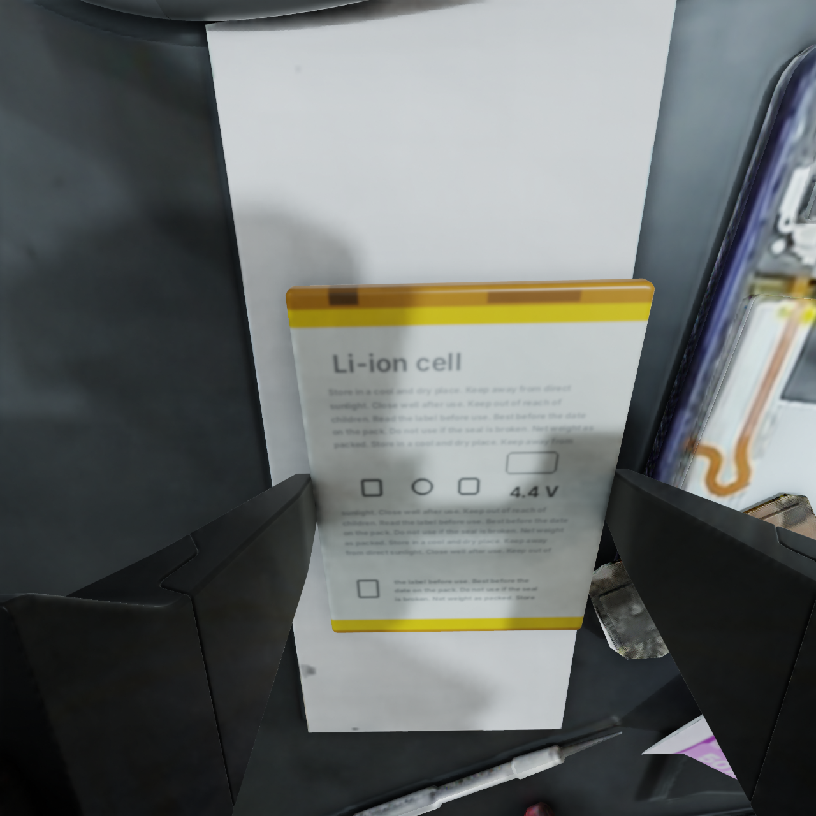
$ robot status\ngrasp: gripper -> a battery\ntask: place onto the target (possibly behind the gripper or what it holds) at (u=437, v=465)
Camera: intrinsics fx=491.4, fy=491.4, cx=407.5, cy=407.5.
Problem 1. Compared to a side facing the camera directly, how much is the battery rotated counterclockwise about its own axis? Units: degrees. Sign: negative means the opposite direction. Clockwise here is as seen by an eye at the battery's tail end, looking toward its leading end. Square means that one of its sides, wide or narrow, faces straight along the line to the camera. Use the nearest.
-8

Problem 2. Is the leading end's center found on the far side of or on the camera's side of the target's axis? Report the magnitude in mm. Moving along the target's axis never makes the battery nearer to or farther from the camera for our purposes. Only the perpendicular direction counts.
camera's side, 9.9 mm

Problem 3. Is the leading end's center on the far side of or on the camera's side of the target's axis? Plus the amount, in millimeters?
camera's side, 9.9 mm

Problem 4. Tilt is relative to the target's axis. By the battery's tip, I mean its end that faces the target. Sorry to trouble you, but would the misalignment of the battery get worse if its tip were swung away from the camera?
No

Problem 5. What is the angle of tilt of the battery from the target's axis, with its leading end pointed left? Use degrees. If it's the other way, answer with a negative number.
-1

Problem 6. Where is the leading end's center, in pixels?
[460, 482]

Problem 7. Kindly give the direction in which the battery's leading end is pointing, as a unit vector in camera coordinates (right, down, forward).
[0.00, -0.47, 0.88]

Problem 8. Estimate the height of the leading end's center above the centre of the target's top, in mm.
26.6 mm

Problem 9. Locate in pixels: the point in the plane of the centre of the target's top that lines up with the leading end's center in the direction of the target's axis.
[449, 431]

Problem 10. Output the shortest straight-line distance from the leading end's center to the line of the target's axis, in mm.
11.0 mm
